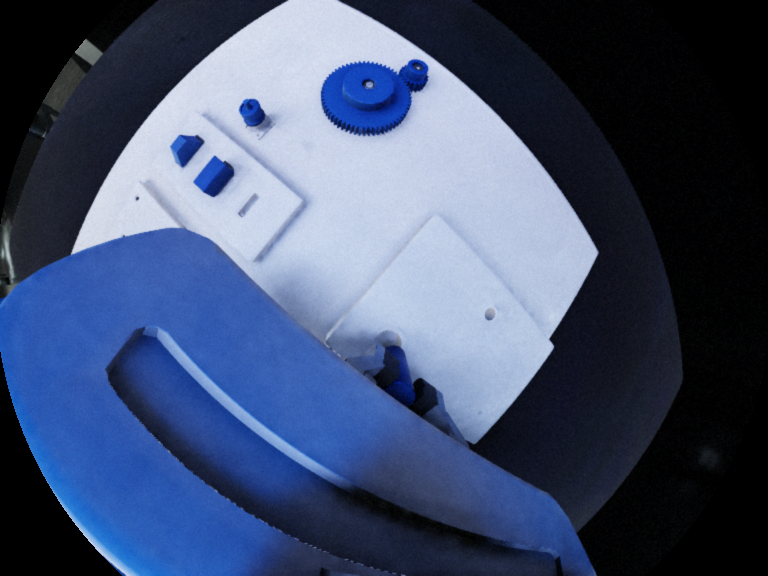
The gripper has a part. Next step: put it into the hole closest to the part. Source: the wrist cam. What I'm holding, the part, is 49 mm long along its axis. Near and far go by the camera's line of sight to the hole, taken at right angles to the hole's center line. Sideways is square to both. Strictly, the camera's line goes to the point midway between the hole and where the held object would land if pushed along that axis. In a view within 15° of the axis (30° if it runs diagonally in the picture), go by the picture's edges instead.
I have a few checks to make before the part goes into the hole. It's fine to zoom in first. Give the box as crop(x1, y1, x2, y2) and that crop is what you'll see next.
crop(370, 310, 470, 410)
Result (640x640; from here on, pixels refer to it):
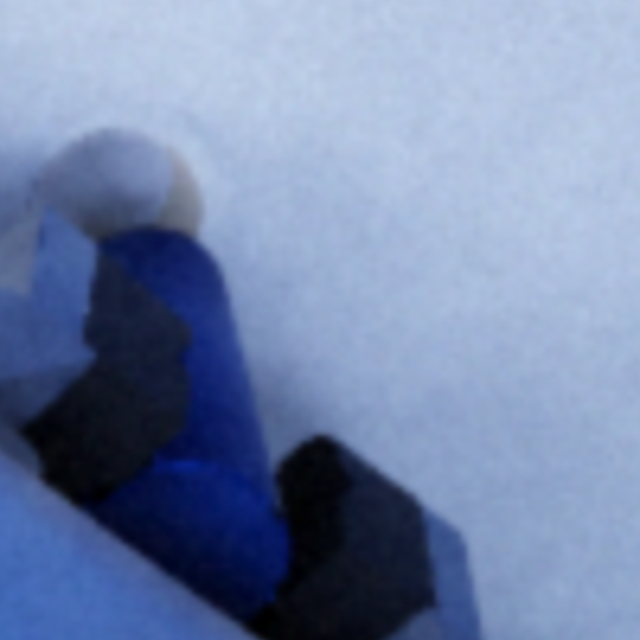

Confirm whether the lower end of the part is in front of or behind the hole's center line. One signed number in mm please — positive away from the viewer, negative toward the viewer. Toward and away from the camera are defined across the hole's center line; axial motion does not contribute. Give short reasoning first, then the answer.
Leading end at (146, 299), hole at (115, 215)
Gap along the axis ≈ 2.6 mm
Pushed straight in, it lands at (141, 290)
Its miss has a component of 78.0 px away from the viewer
Scale that way ≈ 9.44 px/mm
Offset = 78.0 / 9.44 = 8.3 mm
Final answer: 8.3

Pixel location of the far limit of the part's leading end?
(184, 363)

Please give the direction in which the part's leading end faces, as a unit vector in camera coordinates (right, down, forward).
[-0.02, -0.13, 0.99]

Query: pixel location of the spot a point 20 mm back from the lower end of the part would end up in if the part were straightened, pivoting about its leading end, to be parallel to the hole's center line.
(194, 379)
